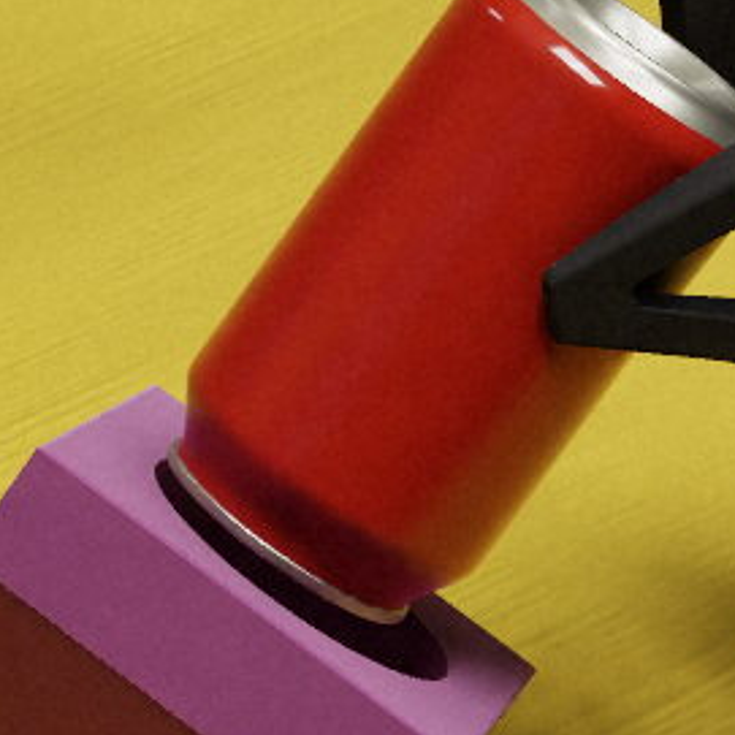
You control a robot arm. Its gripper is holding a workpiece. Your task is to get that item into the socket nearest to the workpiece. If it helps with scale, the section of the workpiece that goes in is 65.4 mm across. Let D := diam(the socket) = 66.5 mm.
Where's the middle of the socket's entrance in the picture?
[302, 568]
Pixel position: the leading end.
[282, 537]
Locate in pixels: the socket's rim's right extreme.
[447, 674]
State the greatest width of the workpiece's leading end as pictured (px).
290 px
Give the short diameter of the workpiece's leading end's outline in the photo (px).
64 px
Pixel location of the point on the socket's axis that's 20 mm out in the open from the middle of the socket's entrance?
[364, 483]
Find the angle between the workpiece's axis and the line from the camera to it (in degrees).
77°
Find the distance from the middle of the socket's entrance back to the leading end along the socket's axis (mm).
2.3 mm
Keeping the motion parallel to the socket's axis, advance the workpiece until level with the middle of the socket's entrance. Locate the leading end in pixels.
[275, 547]
